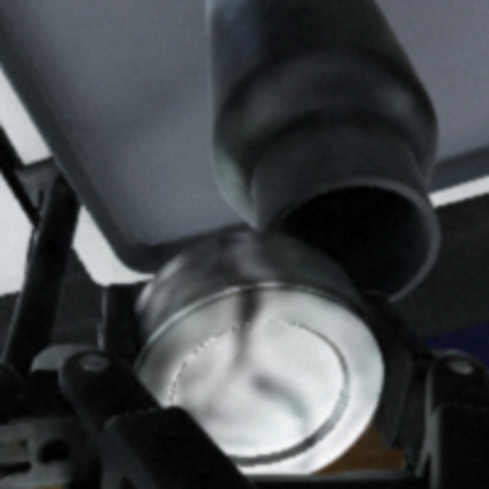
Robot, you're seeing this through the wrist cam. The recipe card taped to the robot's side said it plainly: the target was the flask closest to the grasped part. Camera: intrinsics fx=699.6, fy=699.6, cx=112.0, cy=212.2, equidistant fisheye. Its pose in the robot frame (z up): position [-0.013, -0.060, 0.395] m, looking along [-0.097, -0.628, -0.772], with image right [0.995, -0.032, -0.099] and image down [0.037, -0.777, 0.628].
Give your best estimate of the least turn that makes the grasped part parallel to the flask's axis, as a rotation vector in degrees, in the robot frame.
[16, -5, 0]

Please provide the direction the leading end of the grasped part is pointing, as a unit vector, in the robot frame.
[-0.08, -0.28, -0.96]

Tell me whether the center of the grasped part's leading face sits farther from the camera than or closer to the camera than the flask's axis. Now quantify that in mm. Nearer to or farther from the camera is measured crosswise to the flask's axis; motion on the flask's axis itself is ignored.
1.0 mm farther

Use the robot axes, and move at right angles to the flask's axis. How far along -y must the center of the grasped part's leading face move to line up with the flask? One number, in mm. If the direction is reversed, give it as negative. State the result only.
-8.0

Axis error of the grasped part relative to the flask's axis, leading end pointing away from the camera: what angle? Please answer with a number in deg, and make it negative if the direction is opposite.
15

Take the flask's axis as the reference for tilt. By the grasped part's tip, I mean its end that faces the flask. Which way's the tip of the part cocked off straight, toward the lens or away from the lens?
Away

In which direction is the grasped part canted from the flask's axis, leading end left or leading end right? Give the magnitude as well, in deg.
8 degrees left

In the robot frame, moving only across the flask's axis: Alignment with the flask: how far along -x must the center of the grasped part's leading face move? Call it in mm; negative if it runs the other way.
-27.3

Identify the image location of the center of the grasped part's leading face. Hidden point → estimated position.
[246, 338]

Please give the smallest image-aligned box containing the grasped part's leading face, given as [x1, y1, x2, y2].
[127, 230, 359, 428]

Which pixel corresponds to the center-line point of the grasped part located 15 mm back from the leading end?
[255, 375]

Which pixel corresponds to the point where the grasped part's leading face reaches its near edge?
[221, 234]

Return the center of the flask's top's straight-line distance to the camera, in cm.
18.1 cm

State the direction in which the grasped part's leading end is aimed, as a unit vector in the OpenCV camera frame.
[0.03, -0.39, 0.92]

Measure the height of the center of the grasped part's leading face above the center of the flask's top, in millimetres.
22.6

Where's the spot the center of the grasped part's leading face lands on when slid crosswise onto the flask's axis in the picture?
[365, 318]

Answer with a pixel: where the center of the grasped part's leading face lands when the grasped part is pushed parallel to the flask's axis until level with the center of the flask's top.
[242, 272]

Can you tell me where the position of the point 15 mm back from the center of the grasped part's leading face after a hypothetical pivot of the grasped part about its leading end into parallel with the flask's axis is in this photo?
[248, 389]
